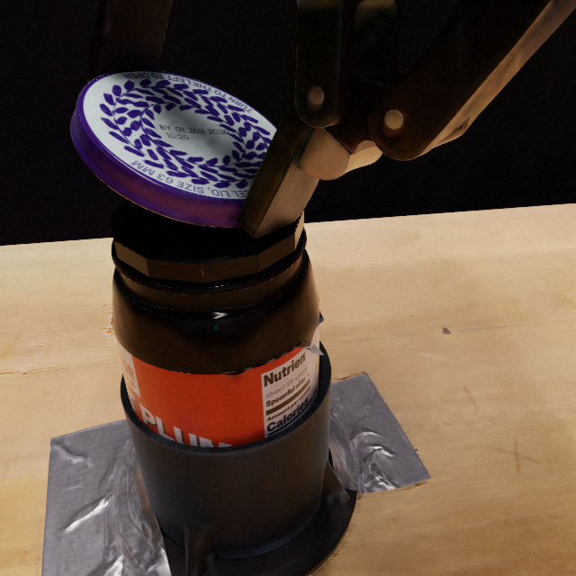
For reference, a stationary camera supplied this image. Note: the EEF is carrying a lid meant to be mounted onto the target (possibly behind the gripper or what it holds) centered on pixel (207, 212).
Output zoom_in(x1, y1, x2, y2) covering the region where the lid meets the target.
zoom_in(40, 0, 390, 350)
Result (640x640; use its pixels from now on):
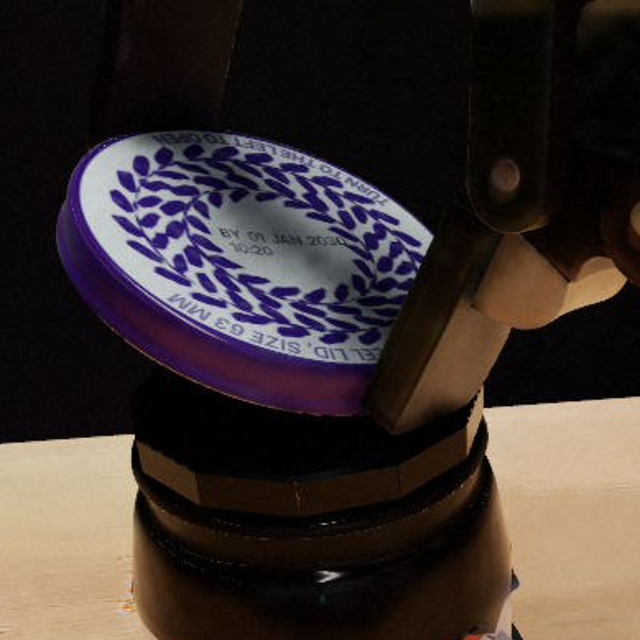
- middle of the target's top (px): [307, 388]

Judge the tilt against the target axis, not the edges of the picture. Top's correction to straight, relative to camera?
13° away from the camera.

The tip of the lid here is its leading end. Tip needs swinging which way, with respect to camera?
Toward the camera.
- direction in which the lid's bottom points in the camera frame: [-0.38, 0.66, 0.64]

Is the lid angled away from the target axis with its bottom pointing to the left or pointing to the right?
left
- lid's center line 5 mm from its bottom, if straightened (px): [268, 249]
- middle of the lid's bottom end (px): [271, 279]
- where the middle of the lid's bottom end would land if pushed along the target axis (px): [282, 369]

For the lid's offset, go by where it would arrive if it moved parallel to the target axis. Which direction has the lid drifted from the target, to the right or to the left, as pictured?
It has drifted to the left.

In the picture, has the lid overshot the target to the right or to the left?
It has overshot to the left.

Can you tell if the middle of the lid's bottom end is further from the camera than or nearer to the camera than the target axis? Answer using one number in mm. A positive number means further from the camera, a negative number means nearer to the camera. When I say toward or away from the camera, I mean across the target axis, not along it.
8.4

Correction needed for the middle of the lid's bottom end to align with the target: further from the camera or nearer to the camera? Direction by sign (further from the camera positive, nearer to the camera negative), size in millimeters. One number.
-8.4
